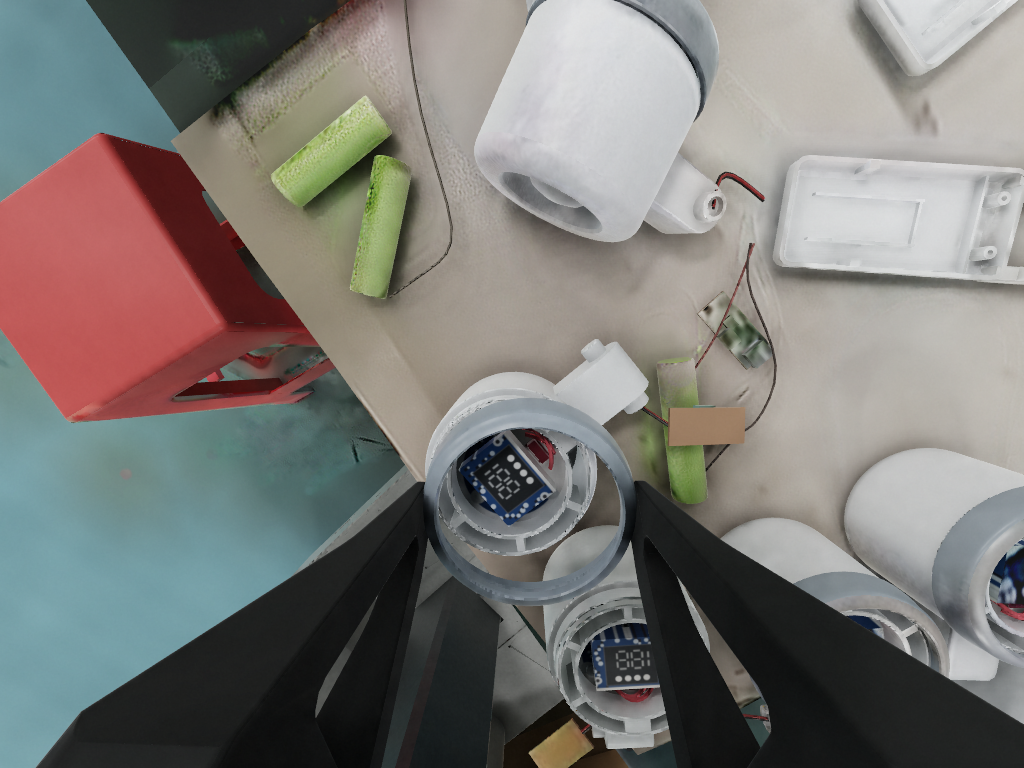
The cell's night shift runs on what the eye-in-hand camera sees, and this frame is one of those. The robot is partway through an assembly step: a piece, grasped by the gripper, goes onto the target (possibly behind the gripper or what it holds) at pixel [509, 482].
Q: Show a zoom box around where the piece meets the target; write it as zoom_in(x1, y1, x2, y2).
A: zoom_in(350, 310, 730, 690)
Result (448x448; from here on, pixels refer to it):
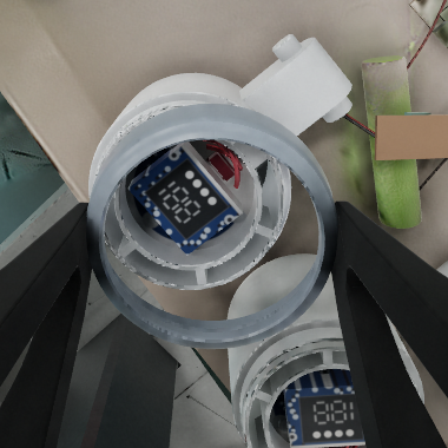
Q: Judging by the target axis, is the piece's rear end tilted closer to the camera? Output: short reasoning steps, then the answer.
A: Leading end at (210, 220)
10 mm back along its center line: (210, 241)
If it were straight, that would be at (210, 239)
The difference has a component of 2.2 px farther from the camera
At about 4.12 px/mm, that's 2.2 / 4.12 = 0.5 mm
Its rear end leans asin(0.5 / 10) = 3° that way, so its leading end points closer to the camera
Answer: no
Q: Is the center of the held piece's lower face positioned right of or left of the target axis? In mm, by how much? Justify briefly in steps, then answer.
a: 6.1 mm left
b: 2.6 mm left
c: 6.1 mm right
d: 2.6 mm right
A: Leading end at (210, 220), target at (187, 202)
Gap along the axis ≈ 9.6 mm
Pushed straight on, it lands at (210, 204)
Its miss has a component of 22.9 px right
Scale that way ≈ 3.73 px/mm
Offset = 22.9 / 3.73 = 6.1 mm
Answer: c
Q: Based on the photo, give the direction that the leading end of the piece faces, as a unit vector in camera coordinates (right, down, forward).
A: [0.03, -0.21, 0.98]
